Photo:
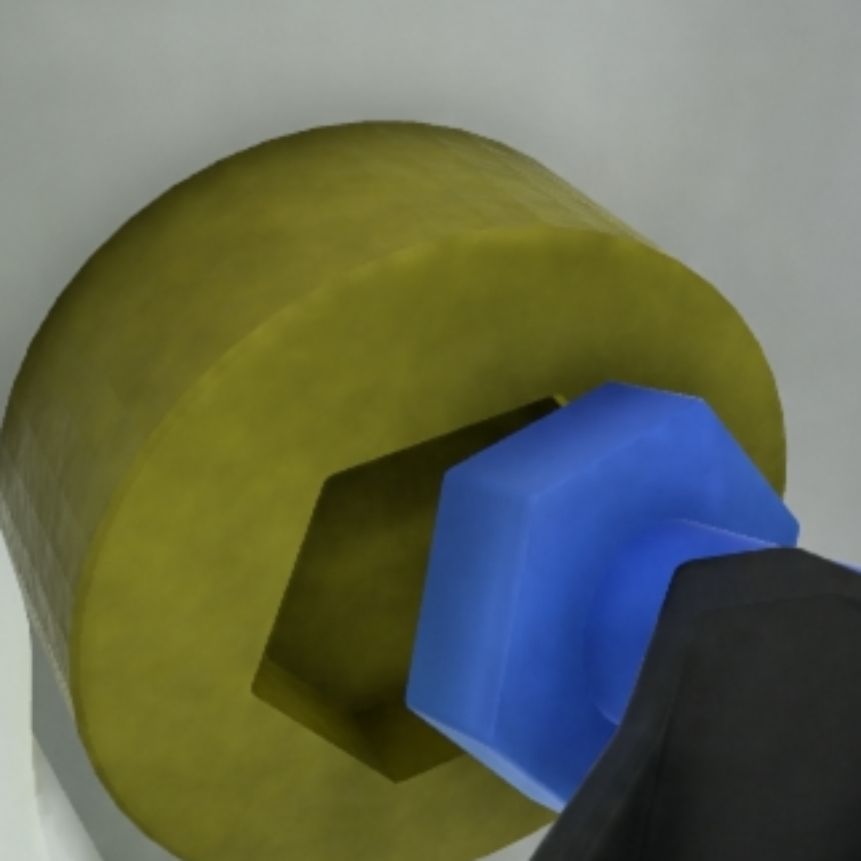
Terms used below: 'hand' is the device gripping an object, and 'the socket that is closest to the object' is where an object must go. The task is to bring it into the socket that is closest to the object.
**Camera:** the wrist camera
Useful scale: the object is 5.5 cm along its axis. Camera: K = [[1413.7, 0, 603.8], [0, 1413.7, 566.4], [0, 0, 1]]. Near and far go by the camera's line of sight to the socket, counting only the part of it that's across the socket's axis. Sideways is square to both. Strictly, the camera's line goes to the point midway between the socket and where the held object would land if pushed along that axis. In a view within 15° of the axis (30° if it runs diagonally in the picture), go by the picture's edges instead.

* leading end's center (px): (569, 593)
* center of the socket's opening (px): (473, 600)
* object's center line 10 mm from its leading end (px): (631, 614)
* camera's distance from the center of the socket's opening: 16.6 cm
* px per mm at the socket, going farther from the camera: 6.1
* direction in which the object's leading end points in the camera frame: [-0.69, -0.22, 0.69]
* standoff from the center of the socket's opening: 0.008 m
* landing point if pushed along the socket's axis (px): (535, 555)
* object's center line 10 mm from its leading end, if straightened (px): (613, 643)

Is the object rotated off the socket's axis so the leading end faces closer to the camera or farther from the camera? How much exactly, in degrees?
farther, 6°

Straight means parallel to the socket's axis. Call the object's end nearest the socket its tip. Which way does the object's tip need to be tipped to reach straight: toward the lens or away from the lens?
Toward the lens, by 6°.

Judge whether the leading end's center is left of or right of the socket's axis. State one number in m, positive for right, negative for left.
0.009

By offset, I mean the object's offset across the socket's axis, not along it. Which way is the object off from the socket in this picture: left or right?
right

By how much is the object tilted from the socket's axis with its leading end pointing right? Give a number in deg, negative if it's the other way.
-20

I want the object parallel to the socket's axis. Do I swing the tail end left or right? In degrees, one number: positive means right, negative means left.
-20
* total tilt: 21°
